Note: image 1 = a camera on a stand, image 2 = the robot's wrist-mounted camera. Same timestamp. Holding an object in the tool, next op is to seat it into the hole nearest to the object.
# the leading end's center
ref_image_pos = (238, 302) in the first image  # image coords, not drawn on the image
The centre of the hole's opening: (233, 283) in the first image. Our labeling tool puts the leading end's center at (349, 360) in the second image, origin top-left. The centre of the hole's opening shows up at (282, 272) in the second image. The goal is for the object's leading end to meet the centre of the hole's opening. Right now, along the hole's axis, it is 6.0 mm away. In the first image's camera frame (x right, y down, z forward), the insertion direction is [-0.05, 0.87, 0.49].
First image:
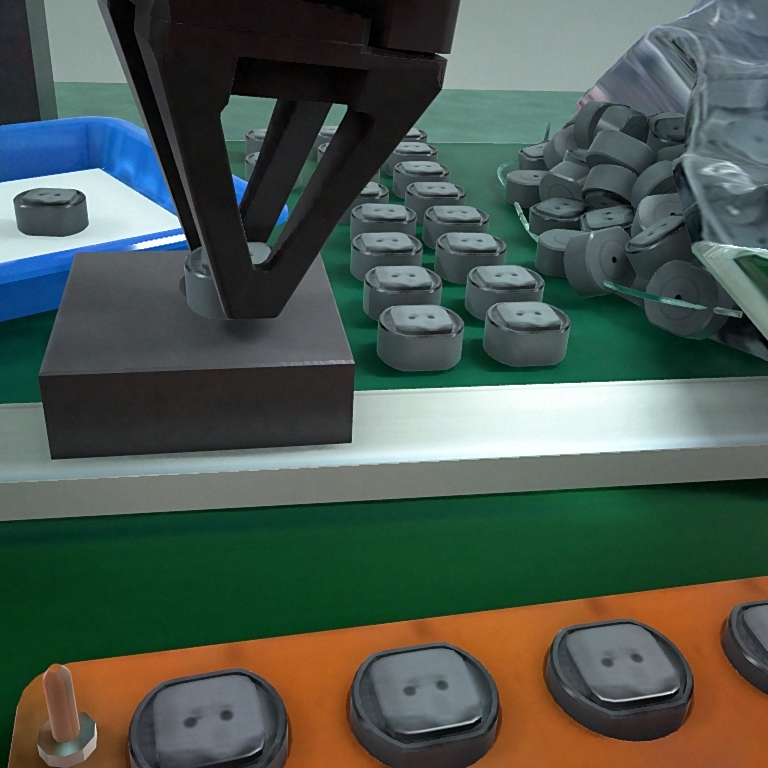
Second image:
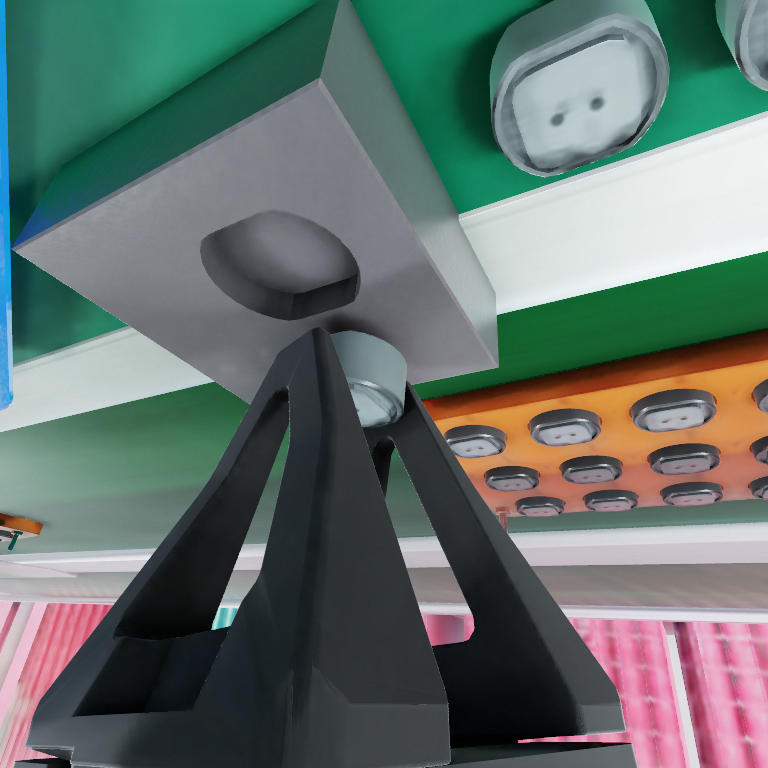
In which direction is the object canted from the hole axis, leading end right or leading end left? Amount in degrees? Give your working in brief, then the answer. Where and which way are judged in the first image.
Leading end at (238, 302)
10 mm back along its center line: (237, 268)
If it were straight, that would be at (237, 268)
The difference has a component of 0.7 px left
At about 3.72 px/mm, that's 0.7 / 3.72 = 0.2 mm
Its rear end leans asin(0.2 / 10) = 1° that way, so its leading end points right
Final answer: 1° right
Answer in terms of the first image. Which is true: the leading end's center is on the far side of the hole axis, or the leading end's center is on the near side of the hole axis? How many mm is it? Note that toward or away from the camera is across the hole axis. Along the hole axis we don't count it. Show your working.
The first image: leading end at (238, 302), hole at (233, 283)
The second image: leading end at (349, 360), hole at (282, 272)
Let g be the gap along the axis, d the offset away from the first image's camera, and s the offset to the right in the first image
s ≈ 1.4 mm
In the first image it looks -5.0 mm out along the axis: 0.92 g + 0.4 d = -5.0
In the second image it looks 15.8 mm out along the axis: 0.76 g - 0.45 d - 0.46 s = 15.8
Solving: g = 6.0 mm, d = -26.4 mm
Final answer: 26.4 mm to the near side
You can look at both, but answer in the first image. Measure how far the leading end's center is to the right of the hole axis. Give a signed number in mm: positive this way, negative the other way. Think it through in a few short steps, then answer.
Leading end at (238, 302), hole at (233, 283)
Gap along the axis ≈ 6.0 mm
Pushed straight in, it lands at (239, 321)
Its miss has a component of 4.9 px right
Scale that way ≈ 3.46 px/mm
Offset = 4.9 / 3.46 = 1.4 mm
Final answer: 1.4
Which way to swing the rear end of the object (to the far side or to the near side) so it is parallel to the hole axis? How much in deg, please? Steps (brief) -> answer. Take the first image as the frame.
Leading end at (238, 302)
10 mm back along its center line: (237, 268)
If it were straight, that would be at (237, 268)
The difference has a component of 0.2 px to the near side
At about 1.42 px/mm, that's 0.2 / 1.42 = 0.1 mm
Its rear end leans asin(0.1 / 10) = 1° that way, so its leading end points to the far side
Final answer: 1° to the far side
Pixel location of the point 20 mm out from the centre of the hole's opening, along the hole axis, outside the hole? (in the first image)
(231, 221)
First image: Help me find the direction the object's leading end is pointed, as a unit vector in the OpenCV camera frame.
[-0.03, 0.86, 0.51]
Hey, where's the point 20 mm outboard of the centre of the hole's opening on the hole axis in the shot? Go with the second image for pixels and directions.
(263, 352)
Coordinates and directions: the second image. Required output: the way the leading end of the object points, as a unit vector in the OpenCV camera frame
[0.09, -0.87, 0.48]
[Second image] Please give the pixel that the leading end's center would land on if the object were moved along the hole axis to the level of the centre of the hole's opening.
(352, 340)
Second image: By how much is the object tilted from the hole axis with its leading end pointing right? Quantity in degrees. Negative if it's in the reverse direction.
0
